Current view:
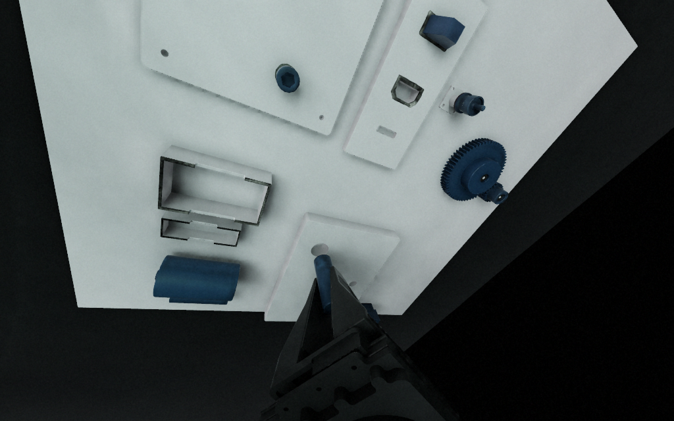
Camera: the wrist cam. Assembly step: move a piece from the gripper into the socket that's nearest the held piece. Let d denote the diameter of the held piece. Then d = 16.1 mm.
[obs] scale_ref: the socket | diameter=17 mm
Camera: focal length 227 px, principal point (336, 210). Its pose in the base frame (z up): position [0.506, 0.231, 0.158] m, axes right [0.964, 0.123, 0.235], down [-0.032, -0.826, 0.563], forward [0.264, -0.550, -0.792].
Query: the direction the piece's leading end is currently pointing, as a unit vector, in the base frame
[0.01, -0.04, -1.00]
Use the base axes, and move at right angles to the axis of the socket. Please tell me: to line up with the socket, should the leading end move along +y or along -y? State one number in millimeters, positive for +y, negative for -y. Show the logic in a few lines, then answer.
Move right ≈ 0.1 mm, along [0.97, 0.25, 0.00]
Move farther from the camera ≈ 1.6 mm, along [0.25, -0.97, 0.00]
y: 0.1 × 0.25 + 1.6 × -0.97 = -1.5 mm
So: -1.5
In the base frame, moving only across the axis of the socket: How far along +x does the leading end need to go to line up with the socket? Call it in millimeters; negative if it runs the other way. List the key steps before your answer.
Move right ≈ 0.1 mm, along [0.97, 0.25, 0.00]
Move farther from the camera ≈ 1.6 mm, along [0.25, -0.97, 0.00]
x: 0.1 × 0.97 + 1.6 × 0.25 = 0.5 mm
So: 0.5
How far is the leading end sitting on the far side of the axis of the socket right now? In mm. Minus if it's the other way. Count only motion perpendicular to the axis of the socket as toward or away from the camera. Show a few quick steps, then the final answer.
Leading end at (322, 260), socket at (319, 250)
Gap along the axis ≈ 15.1 mm
Pushed straight in, it lands at (319, 249)
Its miss has a component of 1.1 px closer to the camera
Scale that way ≈ 0.73 px/mm
Offset = 1.1 / 0.73 = 1.5 mm
So: -1.5
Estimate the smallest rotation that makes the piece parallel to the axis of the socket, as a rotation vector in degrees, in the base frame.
[2, 1, 0]
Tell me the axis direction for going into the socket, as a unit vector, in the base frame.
[0.00, 0.00, -1.00]
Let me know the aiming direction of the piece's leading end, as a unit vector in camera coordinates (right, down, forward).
[-0.23, -0.53, 0.82]
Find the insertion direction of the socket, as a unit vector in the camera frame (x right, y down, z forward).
[-0.24, -0.56, 0.79]
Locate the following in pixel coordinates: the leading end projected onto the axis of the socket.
(322, 261)
